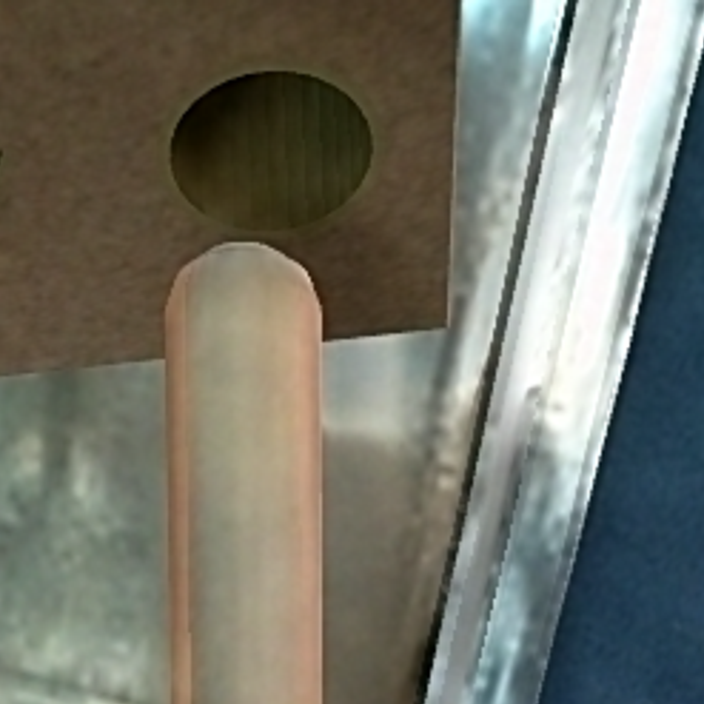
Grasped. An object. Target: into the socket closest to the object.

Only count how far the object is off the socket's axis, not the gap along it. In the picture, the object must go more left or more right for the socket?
More right
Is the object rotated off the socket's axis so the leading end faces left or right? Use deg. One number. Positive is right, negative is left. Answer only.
2
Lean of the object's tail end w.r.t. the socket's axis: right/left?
left
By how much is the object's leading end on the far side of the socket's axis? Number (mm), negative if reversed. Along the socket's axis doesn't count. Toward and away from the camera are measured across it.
-7.4
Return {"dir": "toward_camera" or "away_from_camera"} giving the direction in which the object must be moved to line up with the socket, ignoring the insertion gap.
{"dir": "away_from_camera"}
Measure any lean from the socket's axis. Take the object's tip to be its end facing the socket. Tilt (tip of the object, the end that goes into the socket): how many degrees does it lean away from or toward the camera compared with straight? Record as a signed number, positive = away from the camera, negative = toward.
-14°
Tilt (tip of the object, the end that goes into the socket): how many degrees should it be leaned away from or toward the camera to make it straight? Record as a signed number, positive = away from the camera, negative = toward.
14°
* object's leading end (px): (242, 260)
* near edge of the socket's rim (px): (268, 71)
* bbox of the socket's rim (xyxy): [169, 71, 371, 231]
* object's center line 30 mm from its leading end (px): (245, 574)
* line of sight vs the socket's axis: 50°
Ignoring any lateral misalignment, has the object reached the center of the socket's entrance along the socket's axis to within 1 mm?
no
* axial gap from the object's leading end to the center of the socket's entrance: 17.4 mm
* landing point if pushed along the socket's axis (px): (235, 101)
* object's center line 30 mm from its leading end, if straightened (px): (254, 546)
